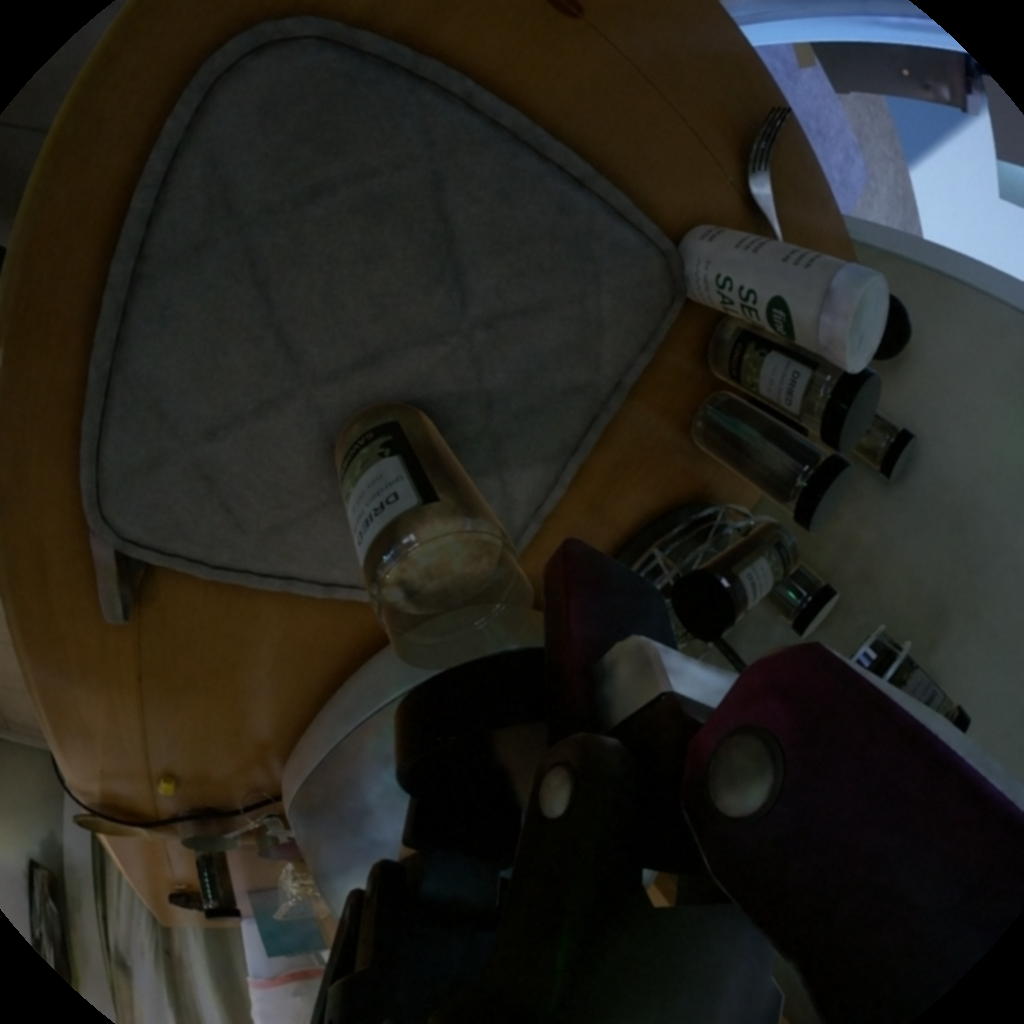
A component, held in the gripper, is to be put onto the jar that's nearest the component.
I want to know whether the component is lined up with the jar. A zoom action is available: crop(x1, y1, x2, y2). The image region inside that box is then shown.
crop(200, 350, 710, 860)
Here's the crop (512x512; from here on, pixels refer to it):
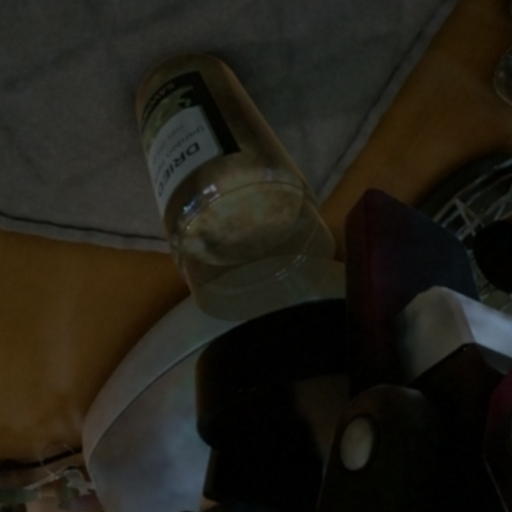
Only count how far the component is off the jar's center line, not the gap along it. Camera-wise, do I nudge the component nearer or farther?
farther
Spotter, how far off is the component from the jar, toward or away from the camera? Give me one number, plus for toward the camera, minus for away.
+10 mm
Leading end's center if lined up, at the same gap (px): (326, 388)
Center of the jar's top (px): (266, 274)
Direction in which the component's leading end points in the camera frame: [-0.15, -0.60, 0.79]
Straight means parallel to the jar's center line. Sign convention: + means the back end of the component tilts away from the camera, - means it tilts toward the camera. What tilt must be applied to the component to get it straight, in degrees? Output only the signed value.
+5
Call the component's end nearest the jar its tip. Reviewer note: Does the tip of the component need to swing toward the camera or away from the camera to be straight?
The tip needs to swing 5° toward the camera.
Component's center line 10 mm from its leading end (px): (331, 421)
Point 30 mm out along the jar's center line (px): (324, 383)
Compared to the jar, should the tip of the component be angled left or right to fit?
Left.
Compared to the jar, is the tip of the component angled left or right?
Right.
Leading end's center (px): (321, 369)
